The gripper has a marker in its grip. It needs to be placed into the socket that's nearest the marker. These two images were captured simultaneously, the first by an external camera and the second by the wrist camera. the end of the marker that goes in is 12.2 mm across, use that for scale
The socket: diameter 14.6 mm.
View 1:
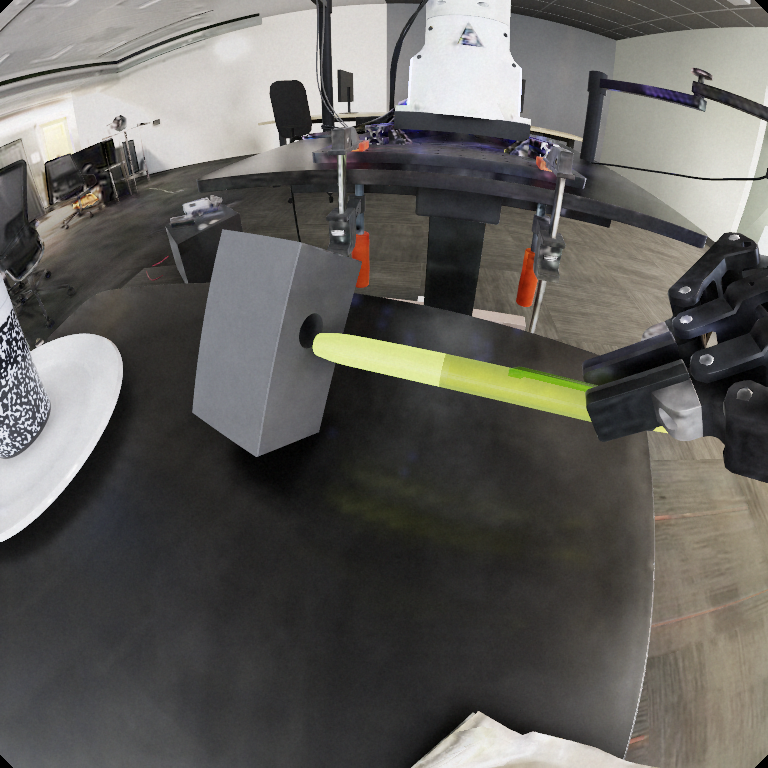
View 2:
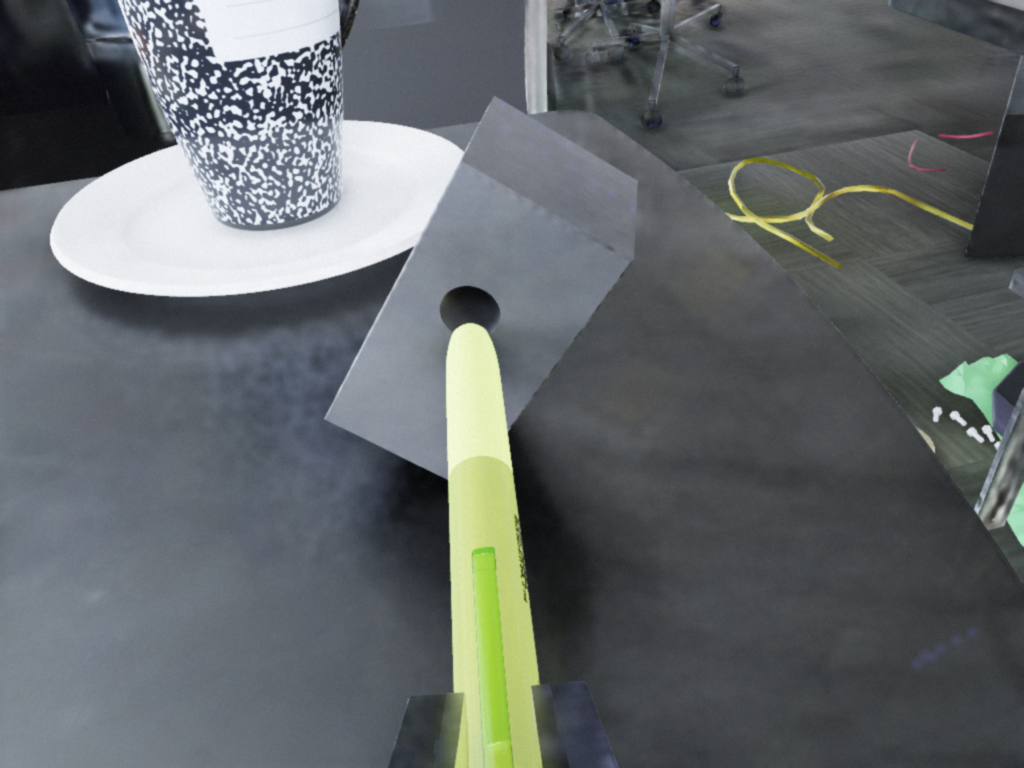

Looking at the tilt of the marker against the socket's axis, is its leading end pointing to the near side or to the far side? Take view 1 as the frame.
Near side
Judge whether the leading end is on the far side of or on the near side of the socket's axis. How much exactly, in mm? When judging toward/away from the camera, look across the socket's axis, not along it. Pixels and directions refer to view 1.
Far side, 3.8 mm
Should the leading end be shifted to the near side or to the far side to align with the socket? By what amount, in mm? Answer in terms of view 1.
Near side, 3.8 mm
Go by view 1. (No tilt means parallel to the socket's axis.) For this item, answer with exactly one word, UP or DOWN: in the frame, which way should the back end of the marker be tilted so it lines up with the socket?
DOWN
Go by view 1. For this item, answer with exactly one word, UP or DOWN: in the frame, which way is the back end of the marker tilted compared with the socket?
UP
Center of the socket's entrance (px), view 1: (311, 330)
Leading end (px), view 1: (316, 343)
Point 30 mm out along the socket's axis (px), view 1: (375, 355)
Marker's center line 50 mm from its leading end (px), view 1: (439, 369)
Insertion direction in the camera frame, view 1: [-0.86, -0.35, 0.37]
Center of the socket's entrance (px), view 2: (470, 313)
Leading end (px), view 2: (470, 337)
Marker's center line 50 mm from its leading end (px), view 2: (480, 477)
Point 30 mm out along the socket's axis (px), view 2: (444, 386)
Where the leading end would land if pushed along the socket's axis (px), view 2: (471, 332)
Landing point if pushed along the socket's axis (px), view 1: (312, 342)
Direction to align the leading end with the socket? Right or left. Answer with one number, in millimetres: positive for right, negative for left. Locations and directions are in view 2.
-1.9
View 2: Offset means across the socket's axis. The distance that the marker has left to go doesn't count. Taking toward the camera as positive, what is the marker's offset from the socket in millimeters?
-5.2 mm
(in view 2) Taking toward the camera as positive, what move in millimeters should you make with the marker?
5.2 mm
